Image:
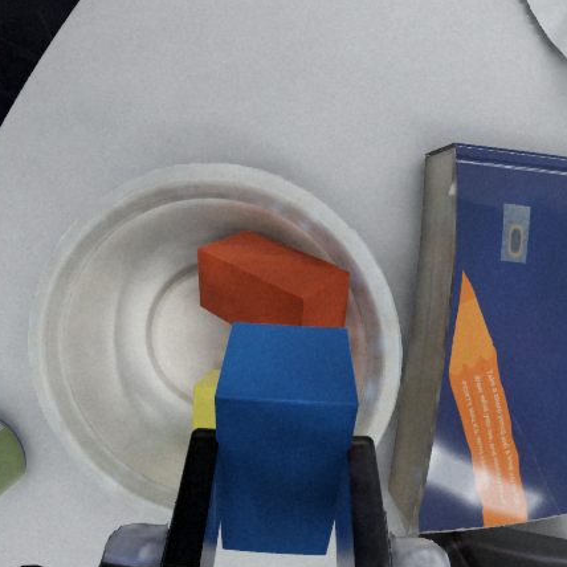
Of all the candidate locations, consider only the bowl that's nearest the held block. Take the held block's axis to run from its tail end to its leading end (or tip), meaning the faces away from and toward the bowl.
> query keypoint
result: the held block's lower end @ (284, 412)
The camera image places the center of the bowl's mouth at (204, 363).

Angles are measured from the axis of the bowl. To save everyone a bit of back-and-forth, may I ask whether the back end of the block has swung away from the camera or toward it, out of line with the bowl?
Away
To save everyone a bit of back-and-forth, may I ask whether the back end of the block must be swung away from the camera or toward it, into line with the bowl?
Toward
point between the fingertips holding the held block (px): (282, 455)
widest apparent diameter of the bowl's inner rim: 344 px
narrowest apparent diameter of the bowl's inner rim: 327 px
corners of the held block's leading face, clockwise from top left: (232, 320), (347, 326), (324, 480), (233, 474)
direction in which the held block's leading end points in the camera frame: [0.07, -0.34, 0.94]
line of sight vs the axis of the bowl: 17 degrees
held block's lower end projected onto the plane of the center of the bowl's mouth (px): (284, 370)
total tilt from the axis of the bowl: 22 degrees
